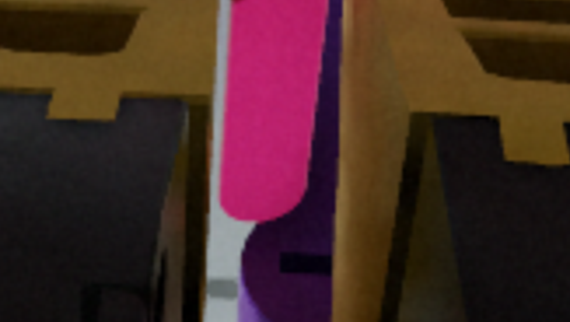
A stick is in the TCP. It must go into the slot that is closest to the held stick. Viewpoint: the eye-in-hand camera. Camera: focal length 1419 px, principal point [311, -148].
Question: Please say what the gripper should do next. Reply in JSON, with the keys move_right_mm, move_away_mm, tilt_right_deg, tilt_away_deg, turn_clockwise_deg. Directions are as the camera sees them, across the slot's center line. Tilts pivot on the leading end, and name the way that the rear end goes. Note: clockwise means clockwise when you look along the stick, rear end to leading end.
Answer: {"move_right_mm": 8.9, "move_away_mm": -3.3, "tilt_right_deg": -1, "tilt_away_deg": -2, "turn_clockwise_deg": 12}
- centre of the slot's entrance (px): [331, 265]
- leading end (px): [258, 218]
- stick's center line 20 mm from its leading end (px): [270, 97]
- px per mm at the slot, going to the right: 8.7
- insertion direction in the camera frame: [-0.07, 0.78, 0.62]
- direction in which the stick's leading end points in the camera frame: [-0.08, 0.80, 0.59]
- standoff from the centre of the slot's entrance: 3 mm
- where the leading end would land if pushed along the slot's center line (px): [257, 233]
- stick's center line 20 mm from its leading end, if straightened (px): [267, 101]
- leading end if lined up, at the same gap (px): [333, 250]
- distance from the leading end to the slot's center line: 9 mm
